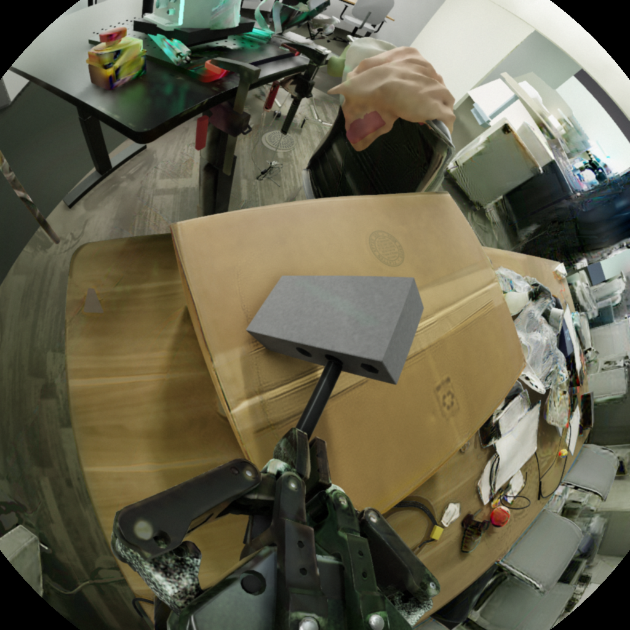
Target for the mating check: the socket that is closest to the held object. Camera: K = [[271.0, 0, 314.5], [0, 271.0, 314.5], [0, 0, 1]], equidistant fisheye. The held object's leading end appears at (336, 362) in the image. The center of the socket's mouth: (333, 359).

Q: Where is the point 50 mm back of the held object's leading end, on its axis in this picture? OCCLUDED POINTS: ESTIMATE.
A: (302, 434)
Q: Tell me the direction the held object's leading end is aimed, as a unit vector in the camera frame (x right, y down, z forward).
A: [0.42, -0.78, 0.47]
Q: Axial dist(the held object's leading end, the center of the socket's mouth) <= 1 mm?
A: Yes
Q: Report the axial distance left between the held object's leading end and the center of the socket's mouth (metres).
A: 0.0007 m
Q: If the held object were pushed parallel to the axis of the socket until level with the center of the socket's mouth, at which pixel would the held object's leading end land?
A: (336, 362)
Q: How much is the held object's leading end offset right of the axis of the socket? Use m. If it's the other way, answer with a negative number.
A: +0.0021
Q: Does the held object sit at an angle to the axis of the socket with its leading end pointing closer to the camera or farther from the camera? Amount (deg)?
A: Farther, 4 degrees
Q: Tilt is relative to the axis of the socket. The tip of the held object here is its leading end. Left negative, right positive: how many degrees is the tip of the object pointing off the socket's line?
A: -2°
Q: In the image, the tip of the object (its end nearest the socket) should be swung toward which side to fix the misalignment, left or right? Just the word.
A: right
